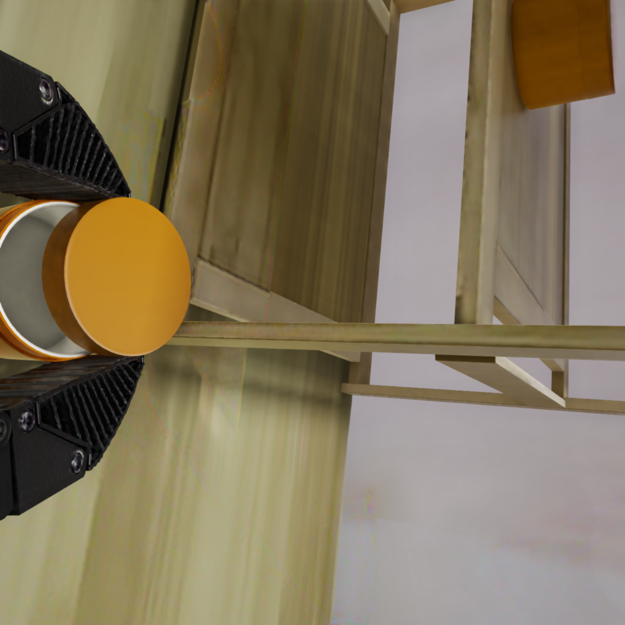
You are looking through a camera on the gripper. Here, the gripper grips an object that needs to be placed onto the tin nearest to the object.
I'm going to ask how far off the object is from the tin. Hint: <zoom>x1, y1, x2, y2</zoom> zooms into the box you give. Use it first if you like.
<zoom>0, 120, 320, 440</zoom>
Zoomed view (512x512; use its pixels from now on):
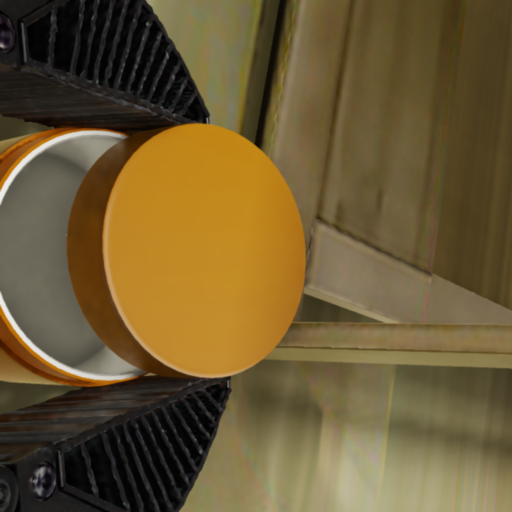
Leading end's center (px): x=181, y=253
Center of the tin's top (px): x=114, y=255
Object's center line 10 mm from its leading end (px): x=214, y=251
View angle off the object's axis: 39.0 degrees
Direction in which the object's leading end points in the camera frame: [-0.86, 0.01, 0.52]
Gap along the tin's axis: 2 mm
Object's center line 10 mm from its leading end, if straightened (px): x=214, y=251
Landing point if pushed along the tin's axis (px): x=176, y=254
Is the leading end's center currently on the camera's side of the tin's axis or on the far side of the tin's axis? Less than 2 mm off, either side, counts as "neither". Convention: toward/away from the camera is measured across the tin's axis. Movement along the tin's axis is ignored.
Far side
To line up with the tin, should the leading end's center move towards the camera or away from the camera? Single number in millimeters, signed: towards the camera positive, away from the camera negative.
15
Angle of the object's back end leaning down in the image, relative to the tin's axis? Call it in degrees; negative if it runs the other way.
0.6
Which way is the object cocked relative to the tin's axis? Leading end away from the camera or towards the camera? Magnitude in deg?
0.0 degrees
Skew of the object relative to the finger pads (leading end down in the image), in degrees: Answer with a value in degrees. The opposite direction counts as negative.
0.1
